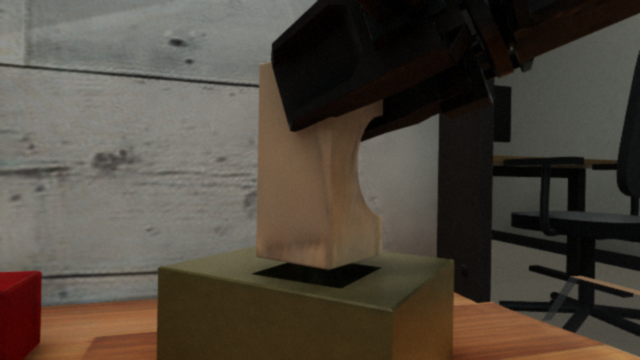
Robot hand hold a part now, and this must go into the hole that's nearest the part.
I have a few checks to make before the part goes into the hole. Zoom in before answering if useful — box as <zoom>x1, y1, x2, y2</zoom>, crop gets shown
<zoom>170, 20, 450, 300</zoom>
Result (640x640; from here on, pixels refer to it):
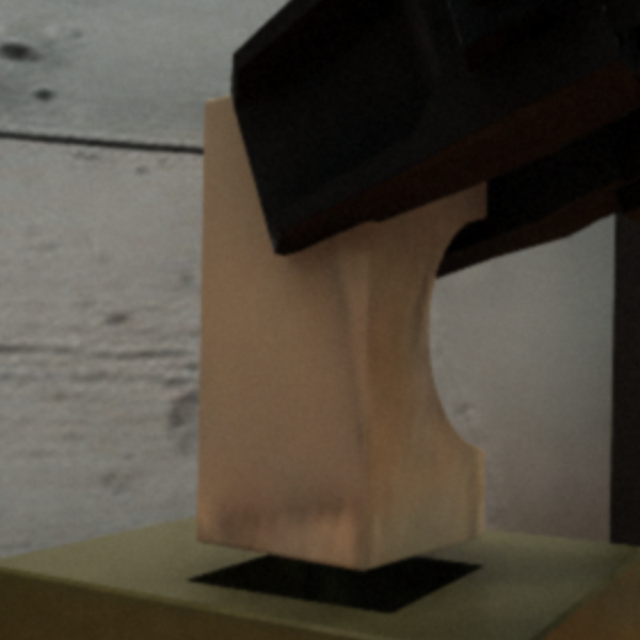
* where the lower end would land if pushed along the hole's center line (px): (342, 572)
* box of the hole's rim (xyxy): [183, 542, 485, 615]
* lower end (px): (342, 540)
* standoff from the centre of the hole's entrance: 4.6 mm
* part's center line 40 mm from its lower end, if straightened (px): (347, 262)
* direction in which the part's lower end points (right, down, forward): [-0.01, 1.00, 0.00]

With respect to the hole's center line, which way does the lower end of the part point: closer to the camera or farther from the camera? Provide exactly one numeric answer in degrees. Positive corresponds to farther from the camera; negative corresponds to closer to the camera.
0
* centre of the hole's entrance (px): (341, 572)

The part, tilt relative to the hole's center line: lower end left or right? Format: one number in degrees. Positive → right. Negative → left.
0
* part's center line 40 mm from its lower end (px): (345, 262)

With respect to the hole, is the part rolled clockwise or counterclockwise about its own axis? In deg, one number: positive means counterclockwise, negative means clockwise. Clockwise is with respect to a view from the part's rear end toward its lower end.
-9

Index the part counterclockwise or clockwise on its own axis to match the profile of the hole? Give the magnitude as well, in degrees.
counterclockwise, 9°
